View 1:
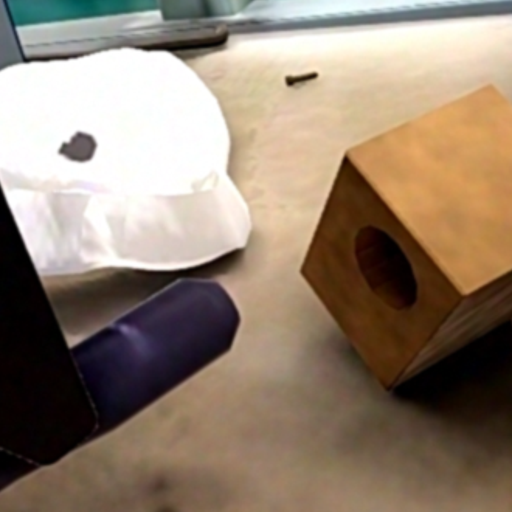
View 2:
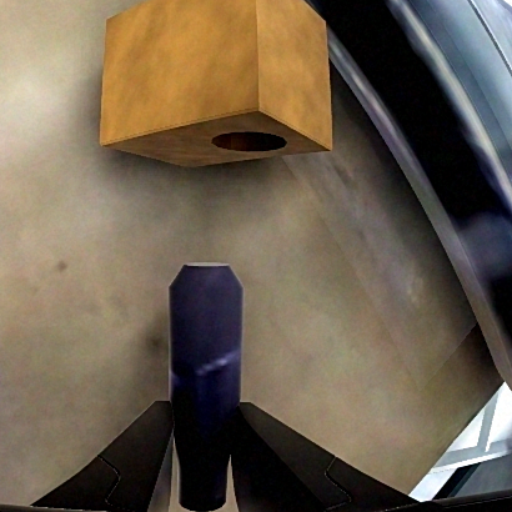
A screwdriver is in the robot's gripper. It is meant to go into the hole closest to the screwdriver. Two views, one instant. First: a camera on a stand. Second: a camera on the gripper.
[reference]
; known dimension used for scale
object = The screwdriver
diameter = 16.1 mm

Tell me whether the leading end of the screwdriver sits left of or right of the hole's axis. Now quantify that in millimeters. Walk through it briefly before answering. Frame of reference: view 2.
Leading end at [206, 264], hole at [249, 142]
Gap along the axis ≈ 27.8 mm
Pushed straight in, it lands at [209, 134]
Its miss has a component of 39.8 px left
Scale that way ≈ 4.59 px/mm
Offset = 39.8 / 4.59 = 8.7 mm
Final answer: 8.7 mm left
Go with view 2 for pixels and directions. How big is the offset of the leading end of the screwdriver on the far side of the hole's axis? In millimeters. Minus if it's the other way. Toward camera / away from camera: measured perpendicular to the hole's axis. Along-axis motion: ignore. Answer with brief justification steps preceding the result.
View 2: leading end at [206, 264], hole at [249, 142]
View 1: leading end at [224, 302], hole at [384, 268]
Let g be the gap along the axis, d the offset away from view 2's camera, and s the offset to the right in view 2
s ≈ -8.7 mm
In view 2 it looks 25.3 mm out along the axis: 0.96 g + 0.26 d + 0.01 s = 25.3
In view 1 it looks -7.8 mm across the axis (down is positive): 0.95 d + 0.31 s = -7.8
Solving: g = 27.9 mm, d = -5.4 mm
Final answer: -5.4
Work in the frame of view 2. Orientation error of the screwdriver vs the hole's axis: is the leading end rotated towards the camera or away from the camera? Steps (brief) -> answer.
Leading end at [206, 264]
50 mm back along its center line: [201, 477]
If it were straight, that would be at [196, 488]
The difference has a component of 9.5 px away from the camera
At about 1.77 px/mm, that's 9.5 / 1.77 = 5.4 mm
Its rear end leans asin(5.4 / 50) = 6° that way, so its leading end points towards the camera
Final answer: towards
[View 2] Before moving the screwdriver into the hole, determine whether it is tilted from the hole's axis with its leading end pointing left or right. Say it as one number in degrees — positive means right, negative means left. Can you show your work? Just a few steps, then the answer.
Leading end at [206, 264]
50 mm back along its center line: [201, 477]
If it were straight, that would be at [196, 488]
The difference has a component of 3.9 px right
At about 4.31 px/mm, that's 3.9 / 4.31 = 0.9 mm
Its rear end leans asin(0.9 / 50) = 1° that way, so its leading end points left
Final answer: -1
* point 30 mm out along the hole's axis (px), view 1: [244, 341]
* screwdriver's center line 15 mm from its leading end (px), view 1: [156, 347]
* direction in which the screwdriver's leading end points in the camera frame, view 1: [0.82, -0.50, 0.29]
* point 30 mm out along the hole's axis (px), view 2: [246, 276]
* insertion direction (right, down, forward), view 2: [0.03, -0.99, -0.10]
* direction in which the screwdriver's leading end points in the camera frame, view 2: [-0.01, -0.98, -0.21]
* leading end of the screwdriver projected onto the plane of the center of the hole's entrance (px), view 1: [348, 240]
